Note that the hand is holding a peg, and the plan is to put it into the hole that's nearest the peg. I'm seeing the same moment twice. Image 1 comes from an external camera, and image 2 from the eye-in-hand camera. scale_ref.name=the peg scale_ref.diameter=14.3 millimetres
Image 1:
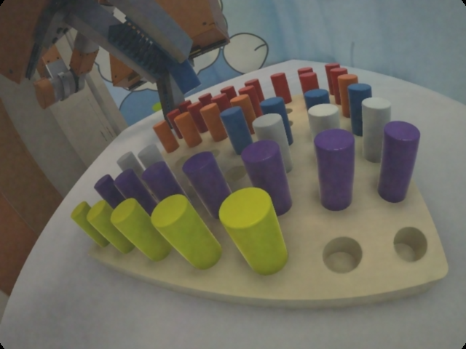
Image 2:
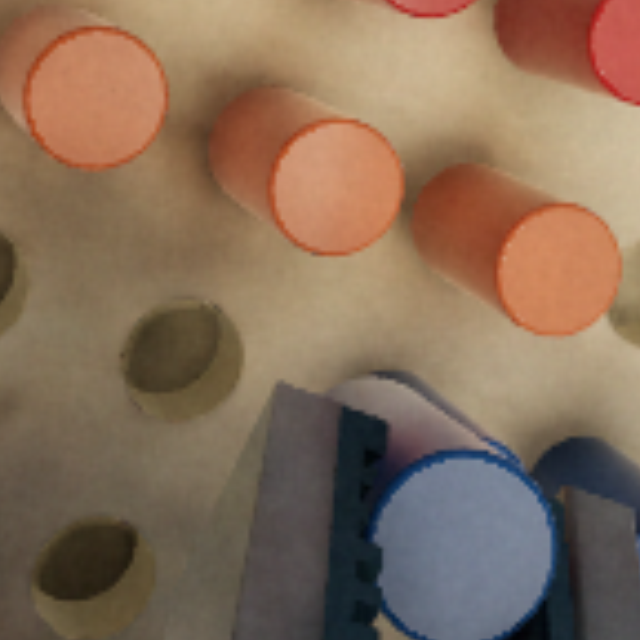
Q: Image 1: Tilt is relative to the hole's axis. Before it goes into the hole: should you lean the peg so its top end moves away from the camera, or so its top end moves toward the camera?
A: toward

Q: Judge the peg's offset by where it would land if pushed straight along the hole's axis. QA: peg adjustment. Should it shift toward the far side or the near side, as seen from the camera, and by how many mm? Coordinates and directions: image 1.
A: Near side, 1.7 mm

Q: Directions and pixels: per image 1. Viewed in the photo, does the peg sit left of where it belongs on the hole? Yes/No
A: No

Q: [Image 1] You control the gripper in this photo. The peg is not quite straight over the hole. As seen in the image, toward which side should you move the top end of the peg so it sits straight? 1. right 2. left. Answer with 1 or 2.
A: 1
